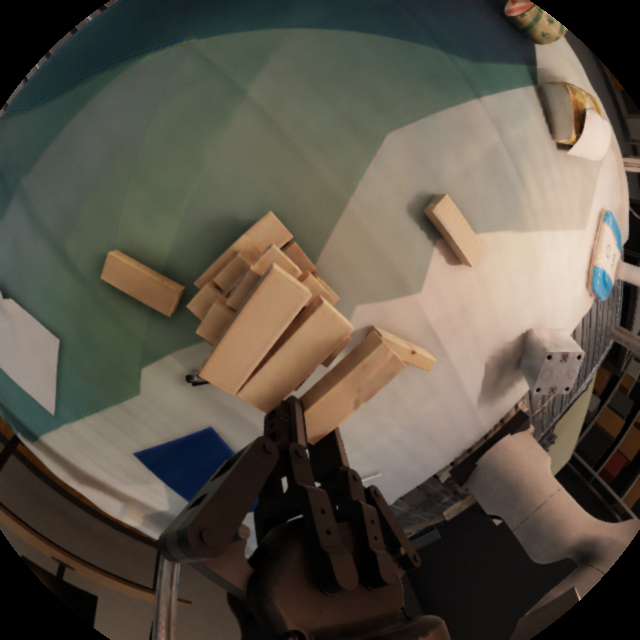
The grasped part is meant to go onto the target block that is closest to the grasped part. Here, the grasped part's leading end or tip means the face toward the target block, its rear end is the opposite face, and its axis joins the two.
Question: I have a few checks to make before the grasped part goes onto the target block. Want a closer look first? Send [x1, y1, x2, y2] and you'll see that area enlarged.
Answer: [200, 230, 480, 510]
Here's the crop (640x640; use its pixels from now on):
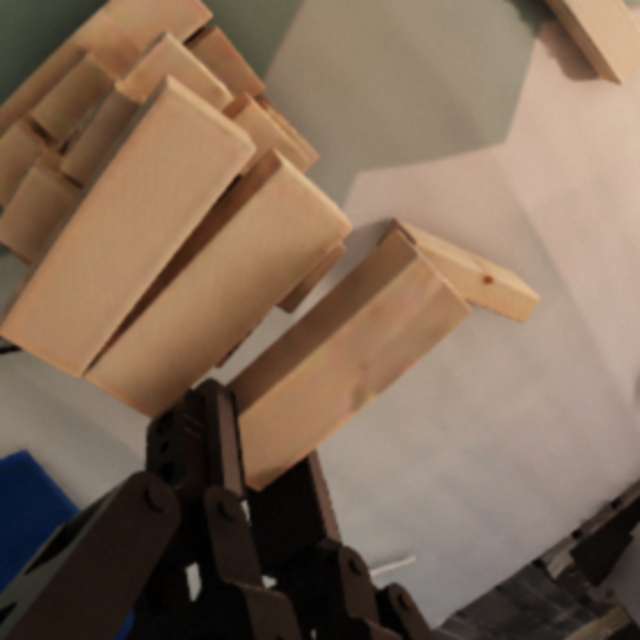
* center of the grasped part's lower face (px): (317, 354)
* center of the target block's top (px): (212, 308)
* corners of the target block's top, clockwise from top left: (283, 160), (357, 228), (156, 424), (78, 378)
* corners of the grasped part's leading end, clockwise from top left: (186, 418), (395, 227), (449, 283), (250, 456)
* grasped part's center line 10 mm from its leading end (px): (327, 377)
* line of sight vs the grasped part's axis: 39 degrees
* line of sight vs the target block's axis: 32 degrees
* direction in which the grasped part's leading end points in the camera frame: [-0.19, -0.37, 0.91]
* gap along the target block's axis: 1.0 mm
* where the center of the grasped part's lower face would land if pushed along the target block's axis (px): (316, 352)
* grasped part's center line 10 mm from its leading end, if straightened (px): (327, 377)
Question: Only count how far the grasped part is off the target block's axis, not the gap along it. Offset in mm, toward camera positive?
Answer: -23.0 mm
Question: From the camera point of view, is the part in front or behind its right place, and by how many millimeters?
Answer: Behind, 23.0 mm
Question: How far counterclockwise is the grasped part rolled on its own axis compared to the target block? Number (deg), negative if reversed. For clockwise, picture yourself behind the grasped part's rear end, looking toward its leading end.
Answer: -2
